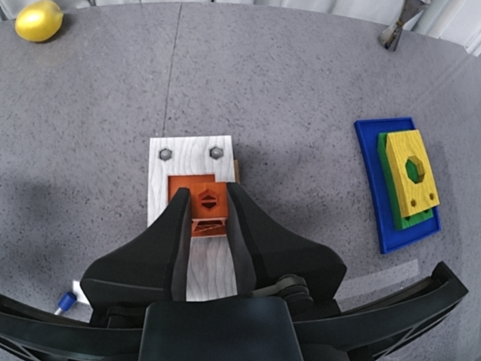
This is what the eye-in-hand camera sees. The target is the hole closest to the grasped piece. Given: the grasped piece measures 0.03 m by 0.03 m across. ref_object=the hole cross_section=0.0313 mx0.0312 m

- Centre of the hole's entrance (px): (191, 197)
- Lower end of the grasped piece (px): (208, 212)
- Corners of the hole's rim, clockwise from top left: (166, 174), (215, 172), (218, 221), (166, 223)

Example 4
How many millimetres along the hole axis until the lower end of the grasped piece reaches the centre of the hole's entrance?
Unclear from nearly end-on: about 0 to 9 mm. A look from the side would help.
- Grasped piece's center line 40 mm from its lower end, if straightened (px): (209, 203)
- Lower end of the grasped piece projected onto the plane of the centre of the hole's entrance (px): (208, 213)

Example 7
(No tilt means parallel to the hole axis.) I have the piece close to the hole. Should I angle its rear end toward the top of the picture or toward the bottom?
Bottom

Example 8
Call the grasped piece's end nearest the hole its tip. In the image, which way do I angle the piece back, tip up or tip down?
Tip up

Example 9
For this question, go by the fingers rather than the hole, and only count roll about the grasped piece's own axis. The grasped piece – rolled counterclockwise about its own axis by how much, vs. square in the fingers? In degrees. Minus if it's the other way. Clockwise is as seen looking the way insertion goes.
1

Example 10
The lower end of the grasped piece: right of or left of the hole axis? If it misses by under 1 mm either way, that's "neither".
Right

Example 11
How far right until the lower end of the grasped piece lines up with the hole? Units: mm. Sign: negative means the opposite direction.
-10

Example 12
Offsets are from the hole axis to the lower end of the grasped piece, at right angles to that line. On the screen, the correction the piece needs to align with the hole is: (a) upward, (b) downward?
(a) upward
